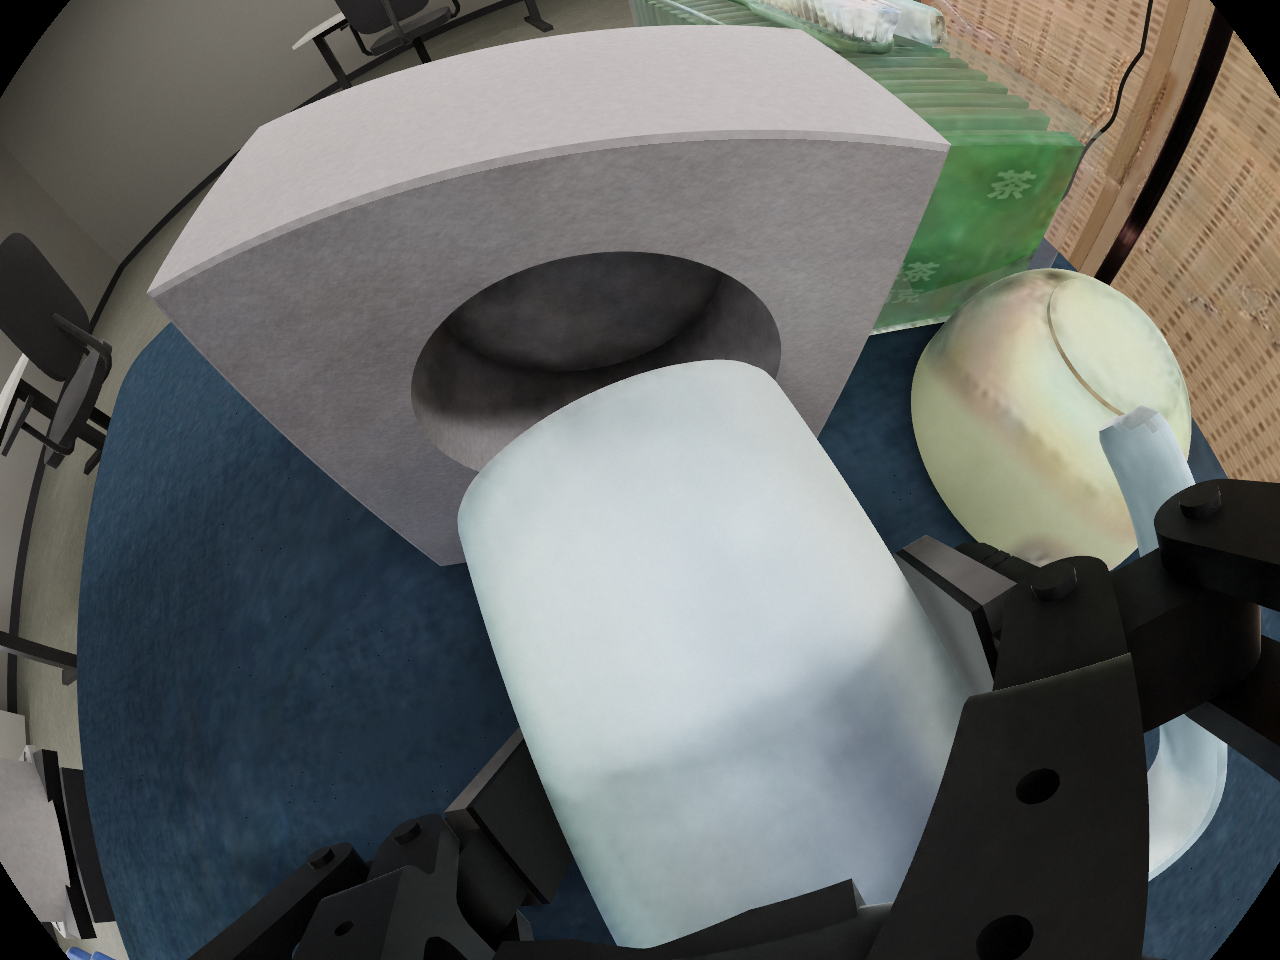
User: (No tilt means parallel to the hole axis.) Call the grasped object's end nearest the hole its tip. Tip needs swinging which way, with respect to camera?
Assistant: Away from the camera.
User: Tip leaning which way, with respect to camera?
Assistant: Toward the camera.
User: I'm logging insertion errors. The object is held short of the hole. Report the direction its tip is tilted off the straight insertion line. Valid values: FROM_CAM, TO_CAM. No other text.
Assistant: TO_CAM
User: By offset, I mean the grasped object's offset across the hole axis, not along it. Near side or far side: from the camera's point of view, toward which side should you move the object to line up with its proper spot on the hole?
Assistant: Near side
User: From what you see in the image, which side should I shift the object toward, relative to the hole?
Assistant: The left
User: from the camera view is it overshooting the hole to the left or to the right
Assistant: to the right
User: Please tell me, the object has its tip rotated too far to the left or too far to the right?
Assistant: Too far to the left.
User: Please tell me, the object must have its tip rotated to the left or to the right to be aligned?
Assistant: To the right.
